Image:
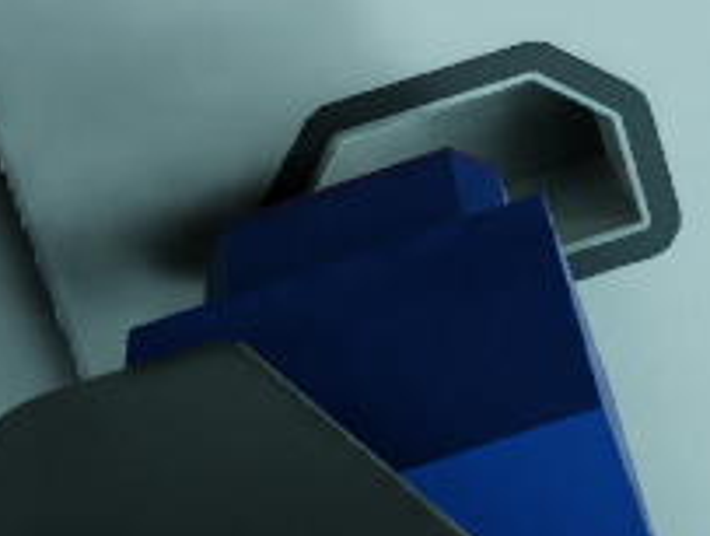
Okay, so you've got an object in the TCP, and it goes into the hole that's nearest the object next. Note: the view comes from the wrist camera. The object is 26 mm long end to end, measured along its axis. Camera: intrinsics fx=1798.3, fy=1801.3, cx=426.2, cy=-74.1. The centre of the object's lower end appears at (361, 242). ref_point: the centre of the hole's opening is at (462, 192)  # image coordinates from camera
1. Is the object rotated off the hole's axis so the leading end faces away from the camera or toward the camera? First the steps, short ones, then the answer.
If it were straight, the object would be seen about 22° from end-on
It's seen about 33° from end-on
Its tail end leans 33 - 22 = 11° away from the camera, so its leading end points toward the camera
Answer: toward
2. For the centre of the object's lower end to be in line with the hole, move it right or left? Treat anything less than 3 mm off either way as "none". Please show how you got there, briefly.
Leading end at (361, 242), hole at (462, 192)
Gap along the axis ≈ 4.5 mm
Pushed straight in, it lands at (359, 212)
Its miss has a component of 104.9 px left
Scale that way ≈ 17.58 px/mm
Offset = 104.9 / 17.58 = 6.0 mm
Answer: right
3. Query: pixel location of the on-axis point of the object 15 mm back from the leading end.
(380, 420)
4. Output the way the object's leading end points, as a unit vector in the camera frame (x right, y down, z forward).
[-0.09, -0.40, 0.91]
